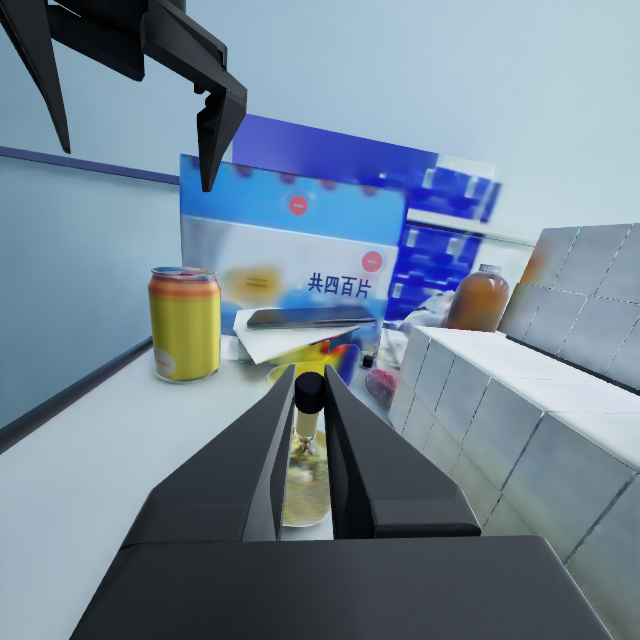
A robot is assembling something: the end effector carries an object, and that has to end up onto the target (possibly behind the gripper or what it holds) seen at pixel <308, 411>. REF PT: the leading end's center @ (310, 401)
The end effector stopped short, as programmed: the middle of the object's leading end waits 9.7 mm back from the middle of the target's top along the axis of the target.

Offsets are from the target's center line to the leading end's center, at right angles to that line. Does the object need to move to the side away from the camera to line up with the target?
Yes
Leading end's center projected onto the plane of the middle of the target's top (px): (307, 417)
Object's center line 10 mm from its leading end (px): (310, 387)
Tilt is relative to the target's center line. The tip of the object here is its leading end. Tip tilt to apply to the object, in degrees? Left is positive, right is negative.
+5°
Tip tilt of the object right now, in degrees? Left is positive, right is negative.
-5°
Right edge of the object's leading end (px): (325, 403)
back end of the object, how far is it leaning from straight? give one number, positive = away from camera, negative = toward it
-13°
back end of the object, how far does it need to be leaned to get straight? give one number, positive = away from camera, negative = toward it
+13°
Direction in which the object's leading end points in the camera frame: [-0.04, 0.86, 0.51]
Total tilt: 14°
